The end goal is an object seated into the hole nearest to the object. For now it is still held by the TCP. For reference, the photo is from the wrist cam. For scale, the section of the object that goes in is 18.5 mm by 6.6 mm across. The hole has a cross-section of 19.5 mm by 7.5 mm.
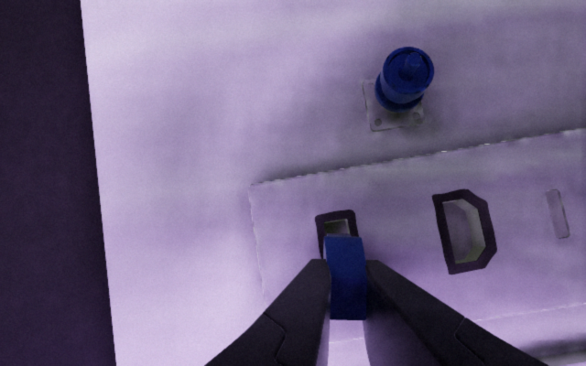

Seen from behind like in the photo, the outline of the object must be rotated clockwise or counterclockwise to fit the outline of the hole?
counterclockwise

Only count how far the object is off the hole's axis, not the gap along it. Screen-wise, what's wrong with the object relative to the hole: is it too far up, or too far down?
It's too far down on the screen.

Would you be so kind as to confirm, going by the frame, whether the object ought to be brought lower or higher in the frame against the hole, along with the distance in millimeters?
Higher, 4 mm

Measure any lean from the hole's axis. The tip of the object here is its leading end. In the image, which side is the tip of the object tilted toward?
Left

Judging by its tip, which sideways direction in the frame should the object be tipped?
Right

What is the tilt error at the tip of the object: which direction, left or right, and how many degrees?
Left, 3°

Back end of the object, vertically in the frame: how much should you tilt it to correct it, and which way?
14°, up

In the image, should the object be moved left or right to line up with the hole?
Right

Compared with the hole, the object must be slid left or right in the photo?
Right

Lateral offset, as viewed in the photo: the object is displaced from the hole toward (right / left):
Left
